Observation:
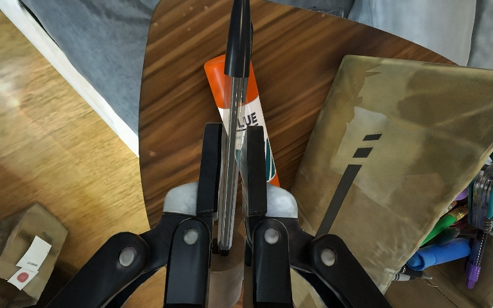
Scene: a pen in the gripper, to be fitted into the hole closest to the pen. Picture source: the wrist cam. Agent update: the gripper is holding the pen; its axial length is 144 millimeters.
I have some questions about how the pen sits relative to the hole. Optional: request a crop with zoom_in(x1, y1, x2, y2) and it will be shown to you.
zoom_in(160, 200, 260, 300)
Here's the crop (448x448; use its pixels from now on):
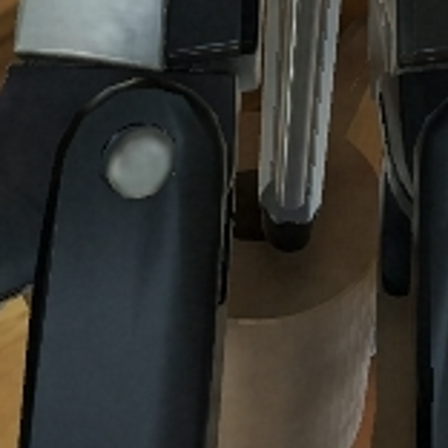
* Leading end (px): (287, 236)
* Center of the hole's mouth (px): (259, 204)
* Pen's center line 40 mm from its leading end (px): (301, 50)
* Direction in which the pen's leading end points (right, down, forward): [-0.10, 0.83, 0.55]
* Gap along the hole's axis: 1 mm
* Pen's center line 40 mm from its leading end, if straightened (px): (301, 23)
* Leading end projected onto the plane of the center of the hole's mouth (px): (286, 241)
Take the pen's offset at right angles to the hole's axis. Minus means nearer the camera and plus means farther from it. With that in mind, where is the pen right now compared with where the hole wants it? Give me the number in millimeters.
-7 mm
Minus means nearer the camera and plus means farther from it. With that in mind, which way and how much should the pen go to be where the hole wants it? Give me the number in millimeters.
+7 mm
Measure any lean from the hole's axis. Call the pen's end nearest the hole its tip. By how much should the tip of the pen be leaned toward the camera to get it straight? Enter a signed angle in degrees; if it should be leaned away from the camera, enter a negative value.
7°
